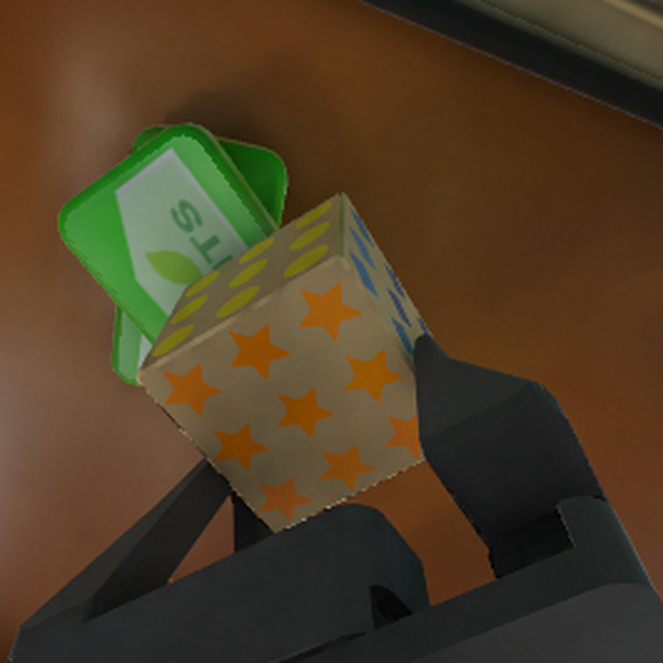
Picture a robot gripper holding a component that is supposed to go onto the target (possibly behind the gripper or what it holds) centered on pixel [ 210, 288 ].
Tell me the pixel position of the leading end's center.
[314, 316]

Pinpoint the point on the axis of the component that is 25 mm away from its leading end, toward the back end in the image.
[310, 354]

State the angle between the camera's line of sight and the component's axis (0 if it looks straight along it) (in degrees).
24 degrees

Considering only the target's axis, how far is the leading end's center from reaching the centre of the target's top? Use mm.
Unclear from nearly end-on: probably 0 to 19 mm. A look from the side would settle it.

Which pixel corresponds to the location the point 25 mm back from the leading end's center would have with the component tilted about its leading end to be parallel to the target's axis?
[319, 342]

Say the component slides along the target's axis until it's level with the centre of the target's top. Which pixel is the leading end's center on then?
[312, 307]

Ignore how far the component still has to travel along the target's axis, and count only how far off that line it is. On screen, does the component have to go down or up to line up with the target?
Up

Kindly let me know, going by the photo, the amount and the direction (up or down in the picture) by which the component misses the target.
Down, 7 mm

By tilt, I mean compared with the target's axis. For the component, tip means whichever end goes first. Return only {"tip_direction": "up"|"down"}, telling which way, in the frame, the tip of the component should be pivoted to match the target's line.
{"tip_direction": "down"}

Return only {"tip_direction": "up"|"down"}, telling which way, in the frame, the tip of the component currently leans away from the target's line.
{"tip_direction": "up"}

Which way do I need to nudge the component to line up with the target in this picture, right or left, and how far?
Left, 31 mm

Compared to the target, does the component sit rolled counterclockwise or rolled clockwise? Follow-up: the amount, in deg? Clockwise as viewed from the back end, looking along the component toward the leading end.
Clockwise, 2 degrees

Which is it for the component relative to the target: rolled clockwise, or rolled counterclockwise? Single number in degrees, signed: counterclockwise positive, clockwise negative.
-2

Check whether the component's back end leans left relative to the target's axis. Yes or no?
Yes

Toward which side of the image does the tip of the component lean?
Right

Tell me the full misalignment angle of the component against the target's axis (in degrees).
10 degrees
